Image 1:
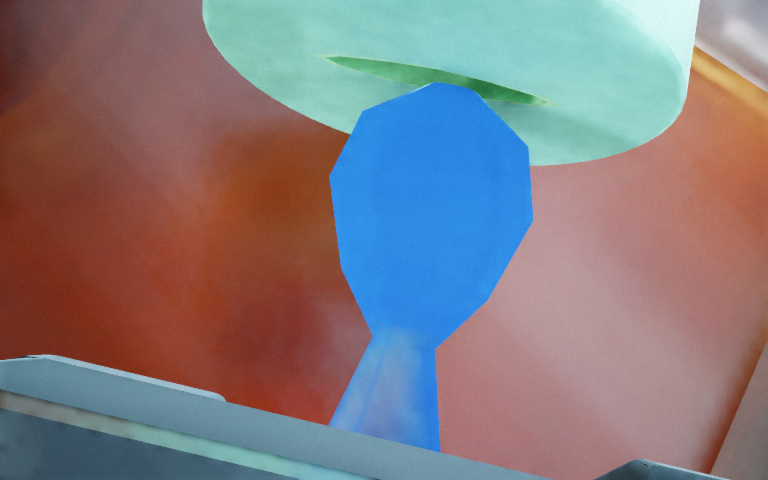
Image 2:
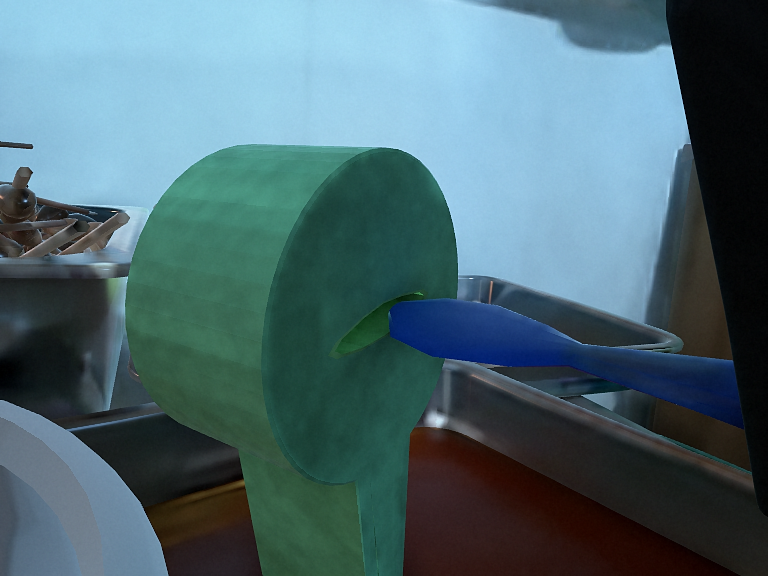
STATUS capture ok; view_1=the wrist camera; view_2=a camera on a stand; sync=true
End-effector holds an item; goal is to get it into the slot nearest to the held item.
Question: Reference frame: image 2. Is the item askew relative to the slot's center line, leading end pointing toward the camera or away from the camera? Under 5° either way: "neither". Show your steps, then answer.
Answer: Leading end at [397, 309]
50 mm back along its center line: [610, 362]
If it were straight, that would be at [612, 353]
The difference has a component of 0.5 px away from the camera
At about 0.93 px/mm, that's 0.5 / 0.93 = 0.5 mm
Its back end leans asin(0.5 / 50) = 1° that way, so its leading end points toward the camera
=> neither
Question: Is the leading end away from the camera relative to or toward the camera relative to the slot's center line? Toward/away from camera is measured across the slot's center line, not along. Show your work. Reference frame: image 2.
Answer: Image 2: leading end at [397, 309], slot at [384, 319]
Image 1: leading end at [454, 88], slot at [436, 79]
Let g be the gap along the axis, d the offset away from image 2's camera, and s the offset downward in image 2
s ≈ -3.0 mm
In image 2 it looks 2.5 mm out along the axis: 0.85 g + 0.52 d + 0.01 s = 2.5
In image 1 it looks 3.2 mm across the axis (right is positive): 0.9 d - 0.43 s = 3.2
Solving: g = 1.7 mm, d = 2.1 mm
=> away
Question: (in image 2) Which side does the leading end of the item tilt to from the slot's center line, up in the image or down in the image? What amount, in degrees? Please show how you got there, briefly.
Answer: Leading end at [397, 309]
50 mm back along its center line: [610, 362]
If it were straight, that would be at [612, 353]
The difference has a component of 9.5 px down in the image
At about 5.09 px/mm, that's 9.5 / 5.09 = 1.9 mm
Its back end leans asin(1.9 / 50) = 2° that way, so its leading end points up in the image
=> 2° up
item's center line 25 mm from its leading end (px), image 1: [423, 232]
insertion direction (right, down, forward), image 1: [0.21, -0.95, 0.22]
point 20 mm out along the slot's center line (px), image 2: [459, 335]
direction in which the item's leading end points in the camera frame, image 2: [-0.83, -0.19, 0.52]
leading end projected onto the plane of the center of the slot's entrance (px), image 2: [391, 308]
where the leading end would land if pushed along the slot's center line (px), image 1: [456, 79]
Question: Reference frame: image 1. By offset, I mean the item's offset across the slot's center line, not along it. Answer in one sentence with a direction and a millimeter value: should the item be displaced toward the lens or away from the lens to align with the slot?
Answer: It should be displaced 1.8 mm away from the lens.
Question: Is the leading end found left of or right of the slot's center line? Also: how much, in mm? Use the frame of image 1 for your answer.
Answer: 3.2 mm right
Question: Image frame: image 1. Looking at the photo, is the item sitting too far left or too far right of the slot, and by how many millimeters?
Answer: Too far right, 3.2 mm
